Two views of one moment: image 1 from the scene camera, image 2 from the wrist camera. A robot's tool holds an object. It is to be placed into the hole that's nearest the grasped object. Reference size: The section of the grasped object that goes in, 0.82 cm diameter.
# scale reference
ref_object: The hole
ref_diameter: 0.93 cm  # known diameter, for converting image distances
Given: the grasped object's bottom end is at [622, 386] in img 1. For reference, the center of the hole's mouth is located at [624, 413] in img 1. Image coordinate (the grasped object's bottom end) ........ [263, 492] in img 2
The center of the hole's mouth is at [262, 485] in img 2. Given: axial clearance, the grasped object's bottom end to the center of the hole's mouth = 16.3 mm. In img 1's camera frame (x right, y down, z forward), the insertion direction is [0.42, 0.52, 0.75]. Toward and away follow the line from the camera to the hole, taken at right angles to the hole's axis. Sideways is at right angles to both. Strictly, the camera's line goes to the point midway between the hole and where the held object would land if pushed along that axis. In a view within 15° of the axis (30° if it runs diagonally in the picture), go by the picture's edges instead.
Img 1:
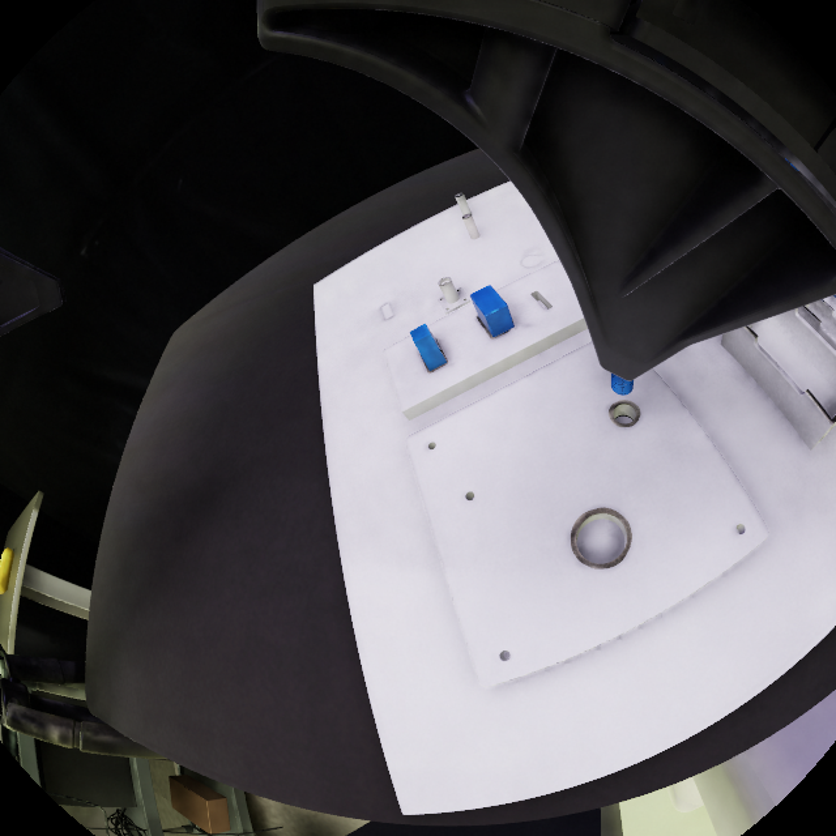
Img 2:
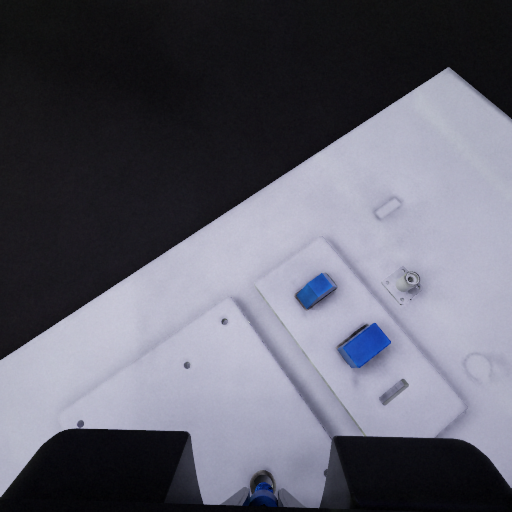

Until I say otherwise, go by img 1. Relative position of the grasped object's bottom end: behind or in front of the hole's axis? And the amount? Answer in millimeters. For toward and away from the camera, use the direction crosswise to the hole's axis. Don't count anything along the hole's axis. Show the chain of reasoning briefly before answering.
Img 1: leading end at [622, 386], hole at [624, 413]
Img 2: leading end at [263, 492], hole at [262, 485]
Let g be the gap along the axis, d the offset away from img 1's camera, and s the offset to the right in img 1
s ≈ -1.6 mm
In img 1 it looks 9.3 mm out along the axis: 0.53 g + 0.85 d + 0.01 s = 9.3
In img 2 it looks 0.7 mm across the axis (right is positive): 1.0 d + 0.07 s = 0.7
Solving: g = 16.3 mm, d = 0.8 mm
So: 0.8 mm behind
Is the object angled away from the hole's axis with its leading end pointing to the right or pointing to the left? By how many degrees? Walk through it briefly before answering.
Leading end at [622, 386]
10 mm back along its center line: [622, 368]
If it were straight, that would be at [622, 368]
The difference has a component of 0.4 px to the left
At about 2.87 px/mm, that's 0.4 / 2.87 = 0.1 mm
Its rear end leans asin(0.1 / 10) = 1° that way, so its leading end points to the right
So: 1 degree right
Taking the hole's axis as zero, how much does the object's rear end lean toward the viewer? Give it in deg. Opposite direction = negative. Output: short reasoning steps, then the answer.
If it were straight, the object would be seen about 36° from end-on
It's seen about 36° from end-on
Its rear end leans 36 - 36 = 0°
So: 0
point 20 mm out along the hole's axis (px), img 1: [626, 382]
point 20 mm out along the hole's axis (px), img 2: [261, 499]
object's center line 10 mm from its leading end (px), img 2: [263, 499]
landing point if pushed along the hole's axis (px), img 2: [264, 481]
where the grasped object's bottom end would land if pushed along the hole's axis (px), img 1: [620, 411]
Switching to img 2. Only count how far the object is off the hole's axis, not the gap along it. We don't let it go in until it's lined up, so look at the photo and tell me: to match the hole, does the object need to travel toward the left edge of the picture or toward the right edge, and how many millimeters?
Toward the left edge, 0.9 mm
